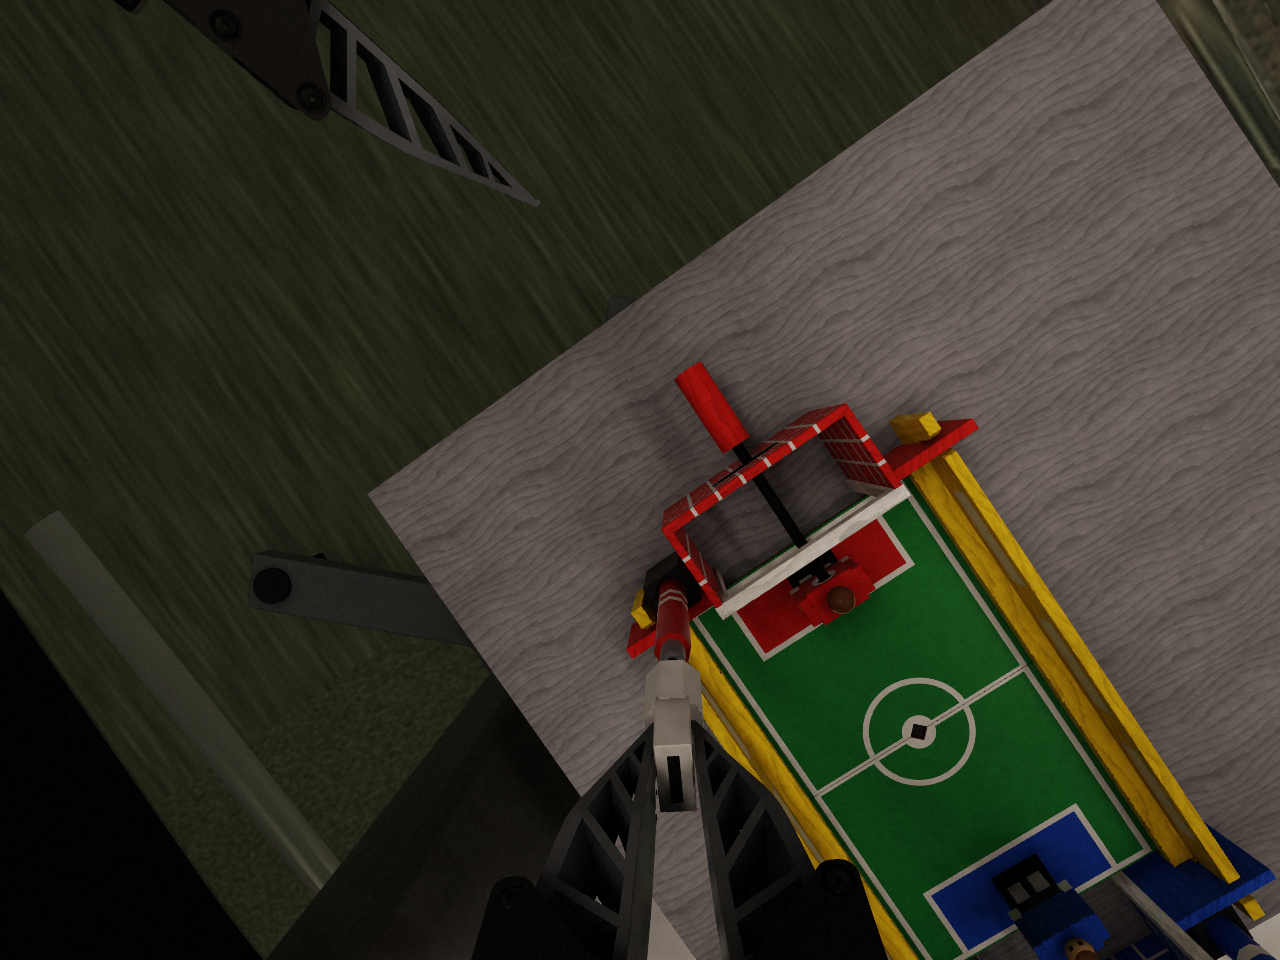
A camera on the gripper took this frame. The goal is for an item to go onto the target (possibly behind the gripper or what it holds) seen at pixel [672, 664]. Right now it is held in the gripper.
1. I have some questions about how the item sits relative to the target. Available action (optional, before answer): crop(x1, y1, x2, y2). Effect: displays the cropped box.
crop(600, 610, 760, 770)
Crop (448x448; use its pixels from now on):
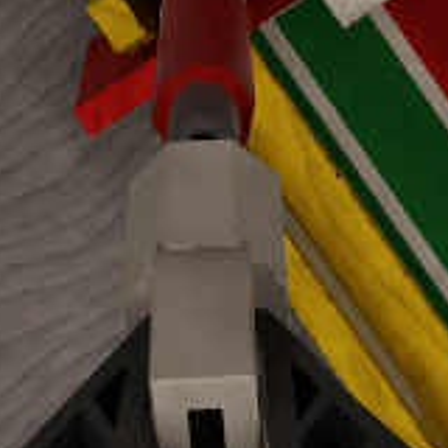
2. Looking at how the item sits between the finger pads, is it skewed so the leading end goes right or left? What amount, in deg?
0°
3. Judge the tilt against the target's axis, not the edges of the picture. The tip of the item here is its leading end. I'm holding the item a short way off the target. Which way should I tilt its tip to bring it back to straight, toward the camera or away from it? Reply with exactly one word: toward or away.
away
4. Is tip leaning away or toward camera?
toward
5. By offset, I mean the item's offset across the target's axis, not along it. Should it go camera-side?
Yes.
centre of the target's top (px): (204, 151)
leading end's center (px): (206, 203)
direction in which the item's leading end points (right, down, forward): [0.04, -0.31, 0.95]
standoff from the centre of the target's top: 13.6 mm
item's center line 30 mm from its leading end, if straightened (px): (206, 333)
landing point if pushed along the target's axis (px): (205, 157)
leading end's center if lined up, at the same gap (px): (204, 197)
